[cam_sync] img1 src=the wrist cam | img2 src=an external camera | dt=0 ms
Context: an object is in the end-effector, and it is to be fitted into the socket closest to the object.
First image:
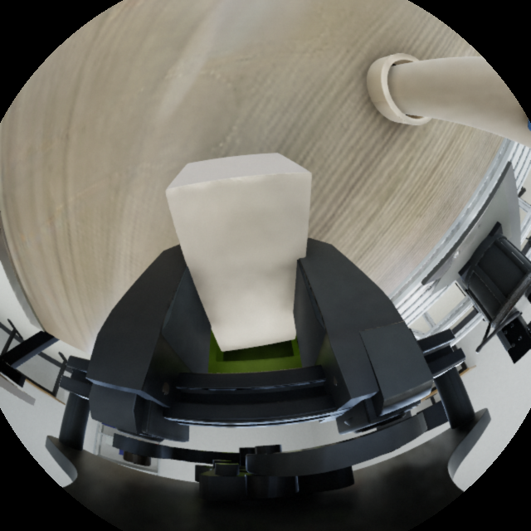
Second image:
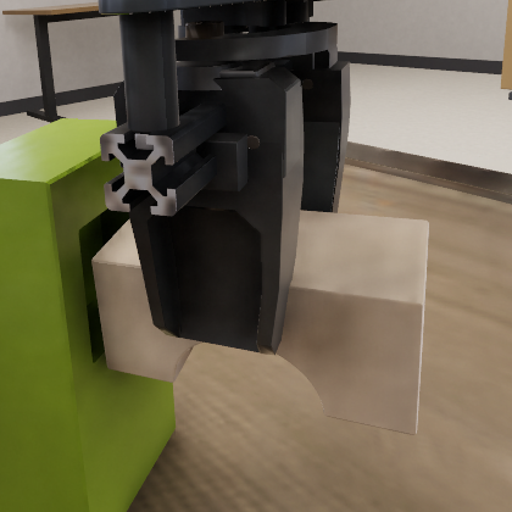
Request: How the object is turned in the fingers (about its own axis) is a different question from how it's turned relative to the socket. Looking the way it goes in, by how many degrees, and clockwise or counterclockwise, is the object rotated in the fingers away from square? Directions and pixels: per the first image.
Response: It's rotated 7° counterclockwise away from square.
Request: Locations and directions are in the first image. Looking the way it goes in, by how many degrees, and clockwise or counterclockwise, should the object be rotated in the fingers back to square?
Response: It should be rotated 7° clockwise back to square.
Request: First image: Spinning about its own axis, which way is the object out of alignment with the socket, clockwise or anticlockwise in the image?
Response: It's out anticlockwise.
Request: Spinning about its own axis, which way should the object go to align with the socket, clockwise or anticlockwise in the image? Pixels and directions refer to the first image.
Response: It should go clockwise.
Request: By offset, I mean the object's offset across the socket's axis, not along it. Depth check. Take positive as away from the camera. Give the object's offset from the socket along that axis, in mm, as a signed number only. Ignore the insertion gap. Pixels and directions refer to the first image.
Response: +3.4
